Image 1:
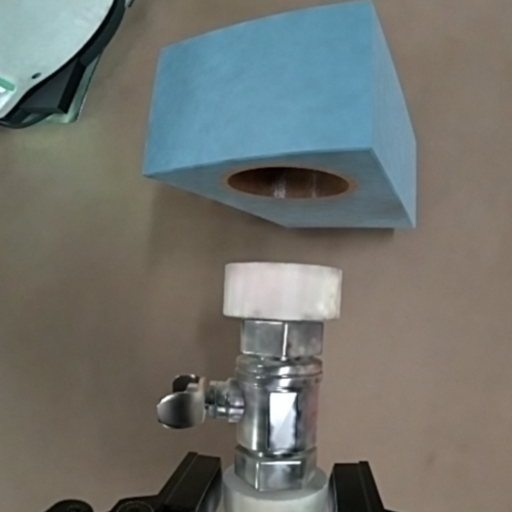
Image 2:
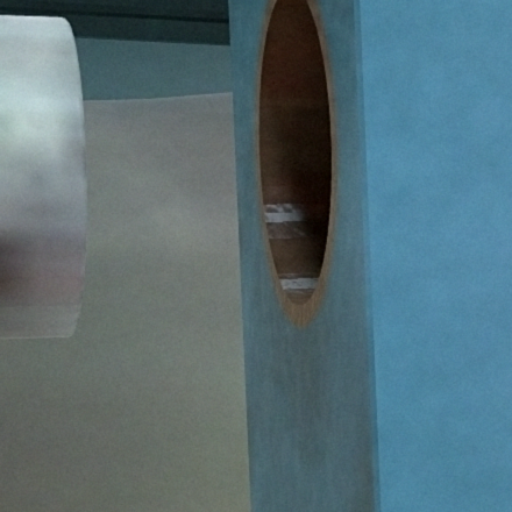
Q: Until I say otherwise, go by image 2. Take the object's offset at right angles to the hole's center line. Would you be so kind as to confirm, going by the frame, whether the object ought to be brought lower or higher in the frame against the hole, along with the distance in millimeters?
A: Higher, 4 mm
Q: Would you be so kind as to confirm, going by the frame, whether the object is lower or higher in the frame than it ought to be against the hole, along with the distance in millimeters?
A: Lower, 4 mm
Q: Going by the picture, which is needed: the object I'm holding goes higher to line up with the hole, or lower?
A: higher
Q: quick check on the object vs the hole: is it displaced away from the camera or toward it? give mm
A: away from the camera, 2 mm
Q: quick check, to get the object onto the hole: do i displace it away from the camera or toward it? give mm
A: toward the camera, 2 mm
